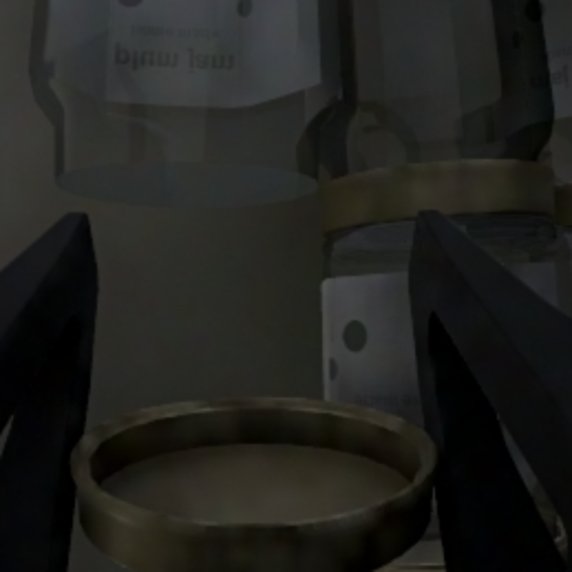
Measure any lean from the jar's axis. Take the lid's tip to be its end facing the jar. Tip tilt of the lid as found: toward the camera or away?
As found, the tip is tilted 13° toward the camera.

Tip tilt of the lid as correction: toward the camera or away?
As correction, the tip should be tilted 13° away from the camera.

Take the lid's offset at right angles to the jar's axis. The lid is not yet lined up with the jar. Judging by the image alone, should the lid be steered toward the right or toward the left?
Toward the left

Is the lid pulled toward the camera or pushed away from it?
pulled
